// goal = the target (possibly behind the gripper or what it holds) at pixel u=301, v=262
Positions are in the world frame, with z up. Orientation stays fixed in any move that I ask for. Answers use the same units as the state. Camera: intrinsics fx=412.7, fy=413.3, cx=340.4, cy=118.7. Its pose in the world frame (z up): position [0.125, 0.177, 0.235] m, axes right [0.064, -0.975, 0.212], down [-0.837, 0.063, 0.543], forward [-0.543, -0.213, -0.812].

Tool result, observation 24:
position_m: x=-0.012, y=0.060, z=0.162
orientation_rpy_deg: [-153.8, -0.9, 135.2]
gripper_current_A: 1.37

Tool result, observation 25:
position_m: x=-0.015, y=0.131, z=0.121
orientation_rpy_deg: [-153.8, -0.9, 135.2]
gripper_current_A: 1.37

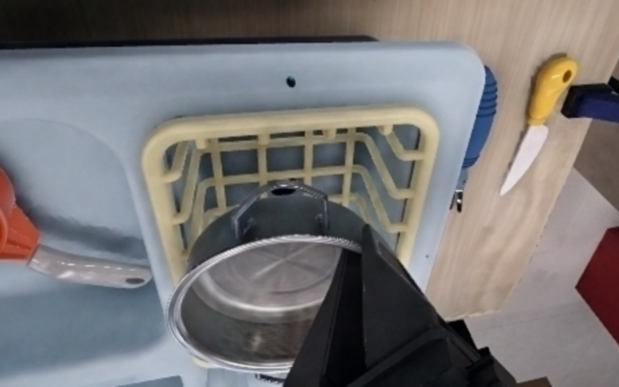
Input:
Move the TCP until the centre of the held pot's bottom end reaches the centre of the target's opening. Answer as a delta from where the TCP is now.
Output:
x=-0.017, y=-0.009, z=-0.008
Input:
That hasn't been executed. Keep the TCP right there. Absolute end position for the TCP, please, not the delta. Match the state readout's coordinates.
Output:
x=-0.015, y=0.131, z=0.121
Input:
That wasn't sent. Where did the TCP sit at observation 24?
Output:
x=-0.012, y=0.060, z=0.162
